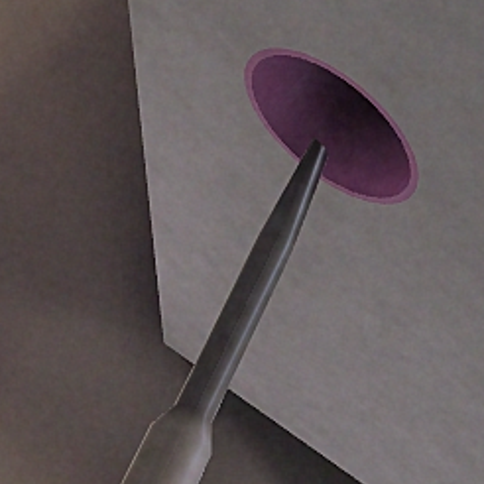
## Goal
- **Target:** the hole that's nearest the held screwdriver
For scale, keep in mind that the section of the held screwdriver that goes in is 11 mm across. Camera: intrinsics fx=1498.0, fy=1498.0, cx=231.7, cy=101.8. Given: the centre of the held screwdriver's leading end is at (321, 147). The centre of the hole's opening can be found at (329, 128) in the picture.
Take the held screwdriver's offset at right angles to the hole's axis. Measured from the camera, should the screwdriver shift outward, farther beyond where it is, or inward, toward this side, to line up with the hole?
Outward
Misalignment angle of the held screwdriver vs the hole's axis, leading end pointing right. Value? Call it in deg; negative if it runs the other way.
-13
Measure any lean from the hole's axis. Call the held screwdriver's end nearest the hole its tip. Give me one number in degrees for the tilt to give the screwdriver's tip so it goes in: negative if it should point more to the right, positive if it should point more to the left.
-13°
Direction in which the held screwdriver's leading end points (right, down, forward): [0.41, -0.78, 0.47]
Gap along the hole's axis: 2.1 mm
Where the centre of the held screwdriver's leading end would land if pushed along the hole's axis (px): (341, 122)
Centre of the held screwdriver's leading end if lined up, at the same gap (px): (308, 152)
